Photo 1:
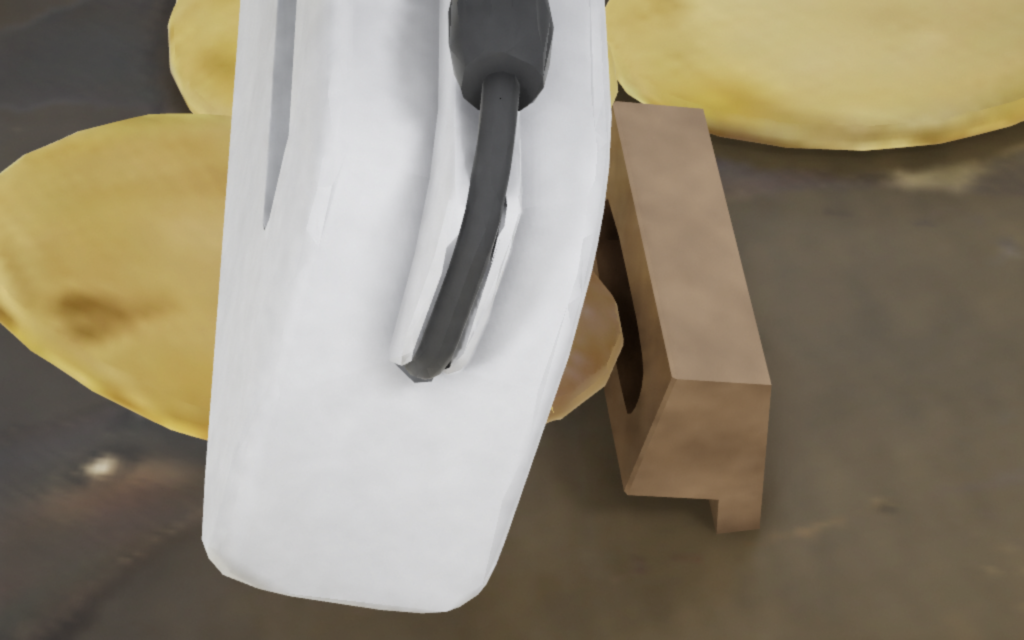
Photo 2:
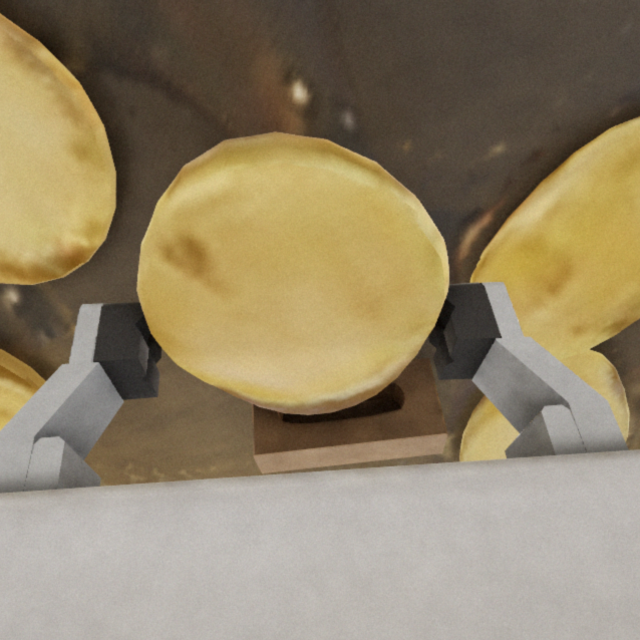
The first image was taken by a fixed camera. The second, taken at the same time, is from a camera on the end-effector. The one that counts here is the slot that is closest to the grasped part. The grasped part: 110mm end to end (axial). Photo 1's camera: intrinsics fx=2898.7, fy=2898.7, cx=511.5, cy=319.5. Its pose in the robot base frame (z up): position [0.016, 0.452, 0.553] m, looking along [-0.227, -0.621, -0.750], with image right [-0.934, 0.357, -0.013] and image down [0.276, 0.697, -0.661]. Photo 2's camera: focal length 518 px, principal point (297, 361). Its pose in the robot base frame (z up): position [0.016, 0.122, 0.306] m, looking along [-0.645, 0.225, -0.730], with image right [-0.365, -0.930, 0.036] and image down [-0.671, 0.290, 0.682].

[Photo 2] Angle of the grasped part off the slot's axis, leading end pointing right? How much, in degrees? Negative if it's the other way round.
0

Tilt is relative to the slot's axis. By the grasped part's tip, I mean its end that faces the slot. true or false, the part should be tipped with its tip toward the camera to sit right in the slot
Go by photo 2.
true

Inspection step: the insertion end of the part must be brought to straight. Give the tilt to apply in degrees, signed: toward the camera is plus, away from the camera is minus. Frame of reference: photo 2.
6°

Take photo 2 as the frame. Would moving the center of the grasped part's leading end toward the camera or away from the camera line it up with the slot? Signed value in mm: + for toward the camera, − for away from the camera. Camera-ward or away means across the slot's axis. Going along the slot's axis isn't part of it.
-0.5
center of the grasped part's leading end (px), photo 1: (618, 329)
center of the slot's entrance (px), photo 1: (618, 301)
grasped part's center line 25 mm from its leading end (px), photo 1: (477, 308)
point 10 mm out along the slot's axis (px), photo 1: (561, 298)
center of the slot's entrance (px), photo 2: (340, 403)
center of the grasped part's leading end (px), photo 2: (319, 406)
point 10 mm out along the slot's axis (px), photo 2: (338, 389)
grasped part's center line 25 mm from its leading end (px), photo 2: (312, 375)
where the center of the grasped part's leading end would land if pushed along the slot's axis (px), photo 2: (319, 407)
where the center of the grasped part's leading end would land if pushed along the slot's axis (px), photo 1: (625, 330)

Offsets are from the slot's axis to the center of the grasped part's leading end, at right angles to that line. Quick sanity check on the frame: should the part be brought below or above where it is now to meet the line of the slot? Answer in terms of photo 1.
Above
